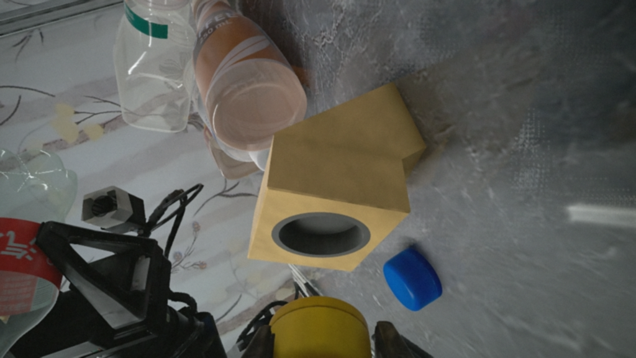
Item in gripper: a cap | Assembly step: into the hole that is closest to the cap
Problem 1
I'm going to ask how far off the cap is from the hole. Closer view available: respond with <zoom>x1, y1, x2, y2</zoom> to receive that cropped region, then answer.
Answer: <zoom>170, 68, 460, 358</zoom>
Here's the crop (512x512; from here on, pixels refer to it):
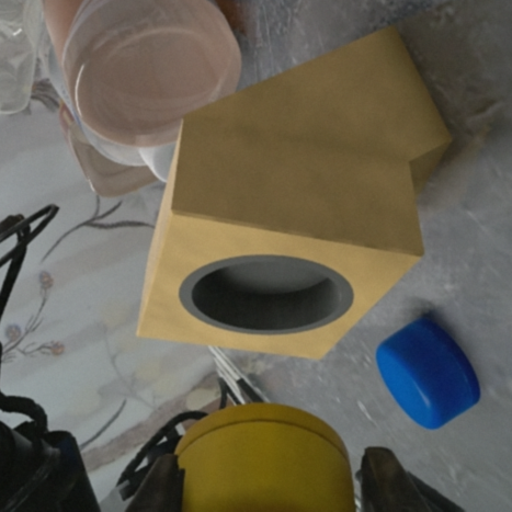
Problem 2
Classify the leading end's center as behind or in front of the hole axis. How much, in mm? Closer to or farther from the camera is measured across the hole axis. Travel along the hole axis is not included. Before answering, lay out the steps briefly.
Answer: Leading end at (261, 467), hole at (266, 299)
Gap along the axis ≈ 36.7 mm
Pushed straight in, it lands at (264, 278)
Its miss has a component of 21.1 px toward the viewer
Scale that way ≈ 2.17 px/mm
Offset = 21.1 / 2.17 = 9.7 mm
Final answer: In front, 9.7 mm
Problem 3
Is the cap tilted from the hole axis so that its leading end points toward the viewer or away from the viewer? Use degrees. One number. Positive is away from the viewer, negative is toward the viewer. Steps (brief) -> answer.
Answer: If it were straight, the cap would be seen about 78° from end-on
It's seen about 51° from end-on
Its back end leans 78 - 51 = 27° toward the viewer, so its leading end points away from the viewer
Final answer: 27
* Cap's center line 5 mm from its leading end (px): (261, 493)
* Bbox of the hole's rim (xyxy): [192, 261, 340, 330]
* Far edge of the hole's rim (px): (265, 330)
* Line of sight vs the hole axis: 63°
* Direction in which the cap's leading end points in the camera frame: [0.00, -0.43, 0.90]
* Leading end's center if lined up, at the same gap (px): (263, 478)
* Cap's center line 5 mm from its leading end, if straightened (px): (260, 499)
